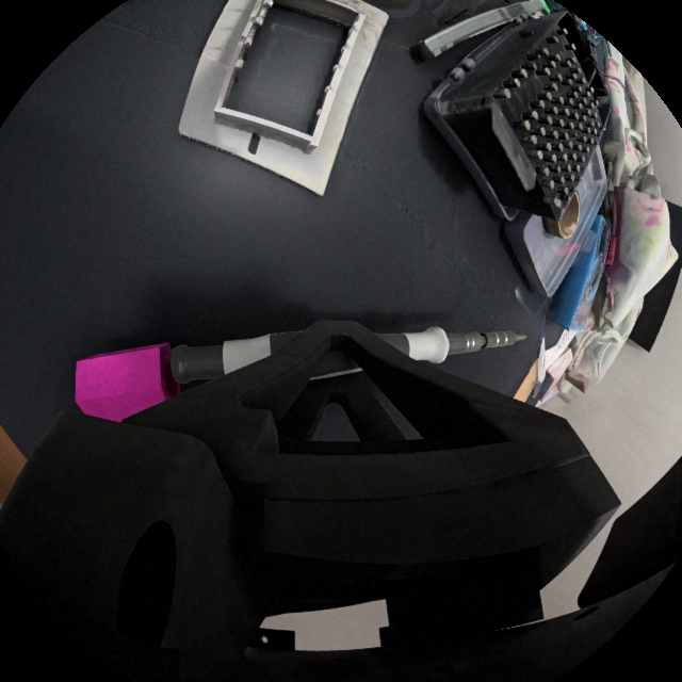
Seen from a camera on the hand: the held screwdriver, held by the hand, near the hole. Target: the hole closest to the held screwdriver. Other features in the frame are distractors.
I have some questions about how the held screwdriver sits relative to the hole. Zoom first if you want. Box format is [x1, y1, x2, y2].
[130, 280, 290, 440]
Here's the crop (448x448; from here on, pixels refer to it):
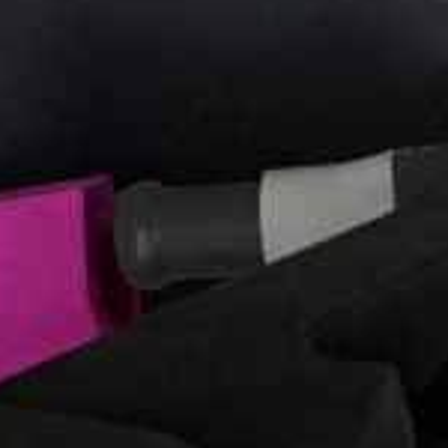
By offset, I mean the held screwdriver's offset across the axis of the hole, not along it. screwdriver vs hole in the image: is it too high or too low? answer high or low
high
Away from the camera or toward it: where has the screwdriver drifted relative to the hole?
Toward it
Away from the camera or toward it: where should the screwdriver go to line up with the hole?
Away from it
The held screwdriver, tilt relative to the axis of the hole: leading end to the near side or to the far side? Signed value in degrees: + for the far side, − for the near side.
5
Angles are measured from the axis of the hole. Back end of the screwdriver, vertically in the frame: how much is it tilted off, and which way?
5°, down
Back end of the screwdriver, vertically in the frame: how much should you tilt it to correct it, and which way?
5°, up
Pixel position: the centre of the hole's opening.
[114, 275]
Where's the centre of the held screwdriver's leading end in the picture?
[129, 236]
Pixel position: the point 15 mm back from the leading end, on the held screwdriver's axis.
[242, 228]
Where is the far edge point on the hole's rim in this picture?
[129, 271]
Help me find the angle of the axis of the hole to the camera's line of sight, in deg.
74
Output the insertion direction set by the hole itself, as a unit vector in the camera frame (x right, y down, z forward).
[-0.93, 0.14, -0.34]
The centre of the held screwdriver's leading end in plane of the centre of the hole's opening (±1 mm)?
No
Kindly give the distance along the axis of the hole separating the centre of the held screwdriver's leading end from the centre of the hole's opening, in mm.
5
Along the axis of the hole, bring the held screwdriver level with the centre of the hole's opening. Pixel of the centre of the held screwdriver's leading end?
[93, 241]
